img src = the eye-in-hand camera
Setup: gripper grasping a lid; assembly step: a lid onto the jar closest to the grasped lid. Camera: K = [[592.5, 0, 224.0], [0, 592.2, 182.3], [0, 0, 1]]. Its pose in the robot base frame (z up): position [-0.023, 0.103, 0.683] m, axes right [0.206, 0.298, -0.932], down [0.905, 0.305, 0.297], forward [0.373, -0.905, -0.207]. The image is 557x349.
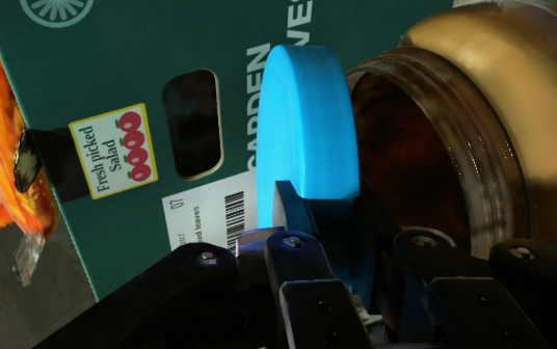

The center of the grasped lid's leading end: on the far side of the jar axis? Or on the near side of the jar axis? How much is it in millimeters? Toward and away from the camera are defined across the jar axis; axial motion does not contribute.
7 mm to the far side
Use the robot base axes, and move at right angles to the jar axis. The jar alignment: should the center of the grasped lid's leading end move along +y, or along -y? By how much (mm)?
10 mm +y
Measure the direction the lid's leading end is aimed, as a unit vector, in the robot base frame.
[0.21, 0.23, -0.95]
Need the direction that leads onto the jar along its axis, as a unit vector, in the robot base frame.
[0.00, 0.00, -1.00]
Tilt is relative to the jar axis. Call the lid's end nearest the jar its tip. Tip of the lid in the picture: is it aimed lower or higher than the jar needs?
lower
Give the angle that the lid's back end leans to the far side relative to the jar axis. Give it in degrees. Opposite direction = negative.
6.6
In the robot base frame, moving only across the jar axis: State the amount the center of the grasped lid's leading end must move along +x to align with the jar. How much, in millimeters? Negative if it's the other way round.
4
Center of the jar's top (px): [385, 190]
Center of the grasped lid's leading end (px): [319, 187]
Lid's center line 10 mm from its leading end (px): [290, 188]
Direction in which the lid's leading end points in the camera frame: [1.00, -0.02, 0.07]
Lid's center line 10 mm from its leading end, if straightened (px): [292, 196]
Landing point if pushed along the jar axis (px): [368, 171]
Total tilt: 18.4°
